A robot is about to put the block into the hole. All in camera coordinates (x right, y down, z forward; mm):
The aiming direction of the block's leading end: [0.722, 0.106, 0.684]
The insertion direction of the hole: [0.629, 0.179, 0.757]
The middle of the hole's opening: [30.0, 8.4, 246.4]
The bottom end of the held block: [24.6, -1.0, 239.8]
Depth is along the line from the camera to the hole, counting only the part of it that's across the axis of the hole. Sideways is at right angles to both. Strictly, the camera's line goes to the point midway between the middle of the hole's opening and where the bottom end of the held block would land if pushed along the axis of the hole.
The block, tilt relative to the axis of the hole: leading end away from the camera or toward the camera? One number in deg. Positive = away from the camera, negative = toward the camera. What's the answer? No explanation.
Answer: -5.6

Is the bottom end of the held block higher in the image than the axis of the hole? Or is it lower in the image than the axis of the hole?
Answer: Higher

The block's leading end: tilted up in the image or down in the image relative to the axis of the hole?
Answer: Up
